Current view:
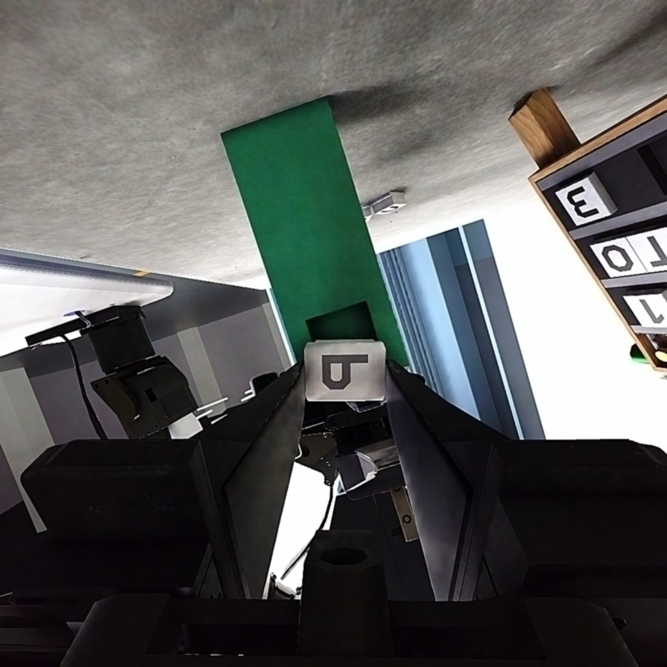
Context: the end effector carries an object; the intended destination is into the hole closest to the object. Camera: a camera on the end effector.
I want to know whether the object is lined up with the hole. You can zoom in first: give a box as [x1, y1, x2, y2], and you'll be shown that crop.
[270, 250, 500, 480]
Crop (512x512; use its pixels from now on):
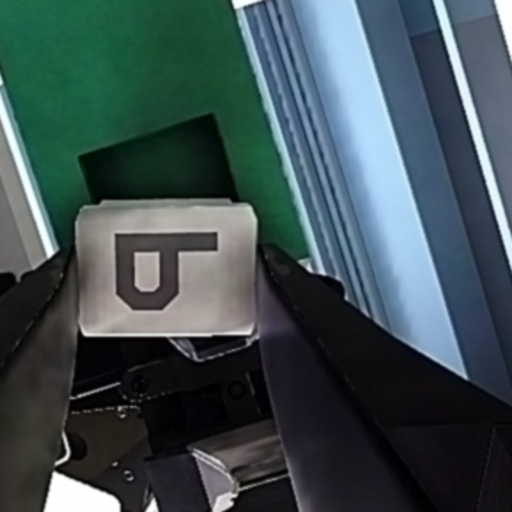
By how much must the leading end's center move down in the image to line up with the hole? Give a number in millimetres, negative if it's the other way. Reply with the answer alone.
-10
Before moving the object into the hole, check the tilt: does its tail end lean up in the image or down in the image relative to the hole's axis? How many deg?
0°
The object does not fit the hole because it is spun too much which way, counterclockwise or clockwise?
clockwise
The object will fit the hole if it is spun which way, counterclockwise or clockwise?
counterclockwise
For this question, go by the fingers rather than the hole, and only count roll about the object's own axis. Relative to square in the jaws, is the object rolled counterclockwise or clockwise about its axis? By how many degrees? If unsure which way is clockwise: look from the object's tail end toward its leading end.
0°
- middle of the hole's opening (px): (166, 199)
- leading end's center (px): (166, 259)
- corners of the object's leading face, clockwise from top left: (101, 200), (230, 198), (231, 318), (104, 320)
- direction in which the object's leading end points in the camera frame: [0.03, -0.09, 1.00]
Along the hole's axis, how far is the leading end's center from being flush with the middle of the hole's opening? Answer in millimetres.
Can't tell exactly when looking along the axis: roughly 0 to 7 mm. A side view would help.
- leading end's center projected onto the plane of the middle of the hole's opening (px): (166, 255)
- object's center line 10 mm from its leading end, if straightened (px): (167, 270)
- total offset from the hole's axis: 10 mm
